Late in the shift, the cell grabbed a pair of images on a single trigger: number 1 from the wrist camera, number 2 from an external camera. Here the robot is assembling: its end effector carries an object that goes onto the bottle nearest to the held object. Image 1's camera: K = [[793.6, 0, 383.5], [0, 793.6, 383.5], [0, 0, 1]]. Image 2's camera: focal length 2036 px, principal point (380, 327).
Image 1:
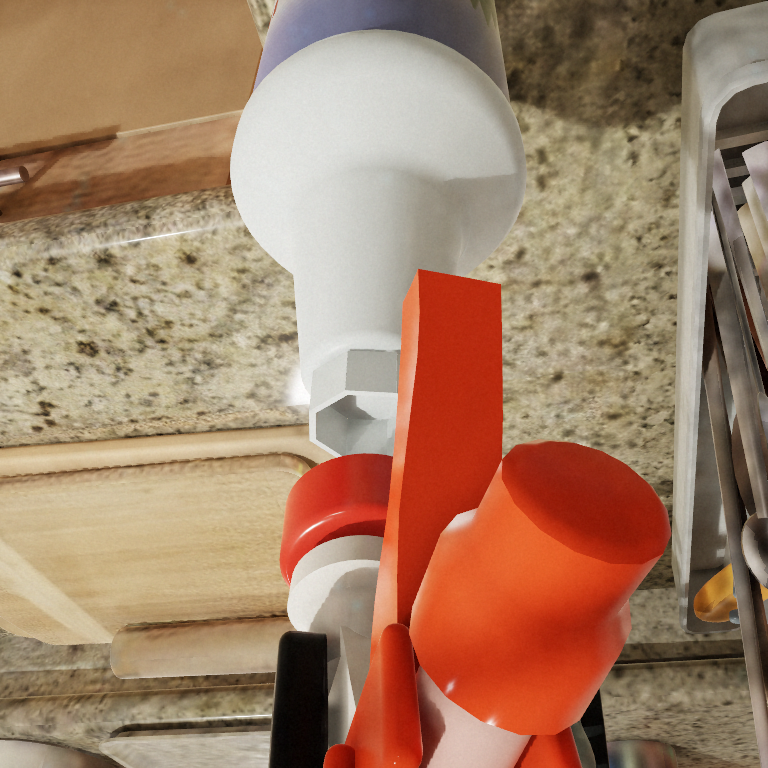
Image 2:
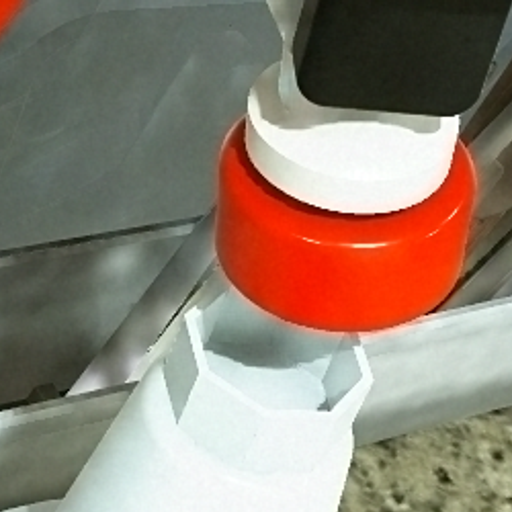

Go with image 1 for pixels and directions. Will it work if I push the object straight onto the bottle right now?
Not yet. Tilt the object's tail end 14 degrees away from the camera, pivoting on its leading end. Shift the object 2 mm toward the camera. Then push it straight on.
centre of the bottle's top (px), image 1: (368, 429)
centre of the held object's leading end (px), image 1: (366, 514)
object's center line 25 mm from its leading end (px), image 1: (366, 616)
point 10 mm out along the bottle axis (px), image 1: (366, 467)
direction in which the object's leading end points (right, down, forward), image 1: [-0.02, -0.59, 0.81]
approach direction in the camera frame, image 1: [0.02, -0.76, 0.65]
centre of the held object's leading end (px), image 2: (339, 242)
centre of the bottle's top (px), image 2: (279, 347)
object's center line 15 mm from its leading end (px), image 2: (349, 157)
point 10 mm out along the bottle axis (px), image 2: (302, 297)
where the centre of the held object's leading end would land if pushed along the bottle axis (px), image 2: (291, 346)
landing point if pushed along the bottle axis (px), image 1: (369, 434)
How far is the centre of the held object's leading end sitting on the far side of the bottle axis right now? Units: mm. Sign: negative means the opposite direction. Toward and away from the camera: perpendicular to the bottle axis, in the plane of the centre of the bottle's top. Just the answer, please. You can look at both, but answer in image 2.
1
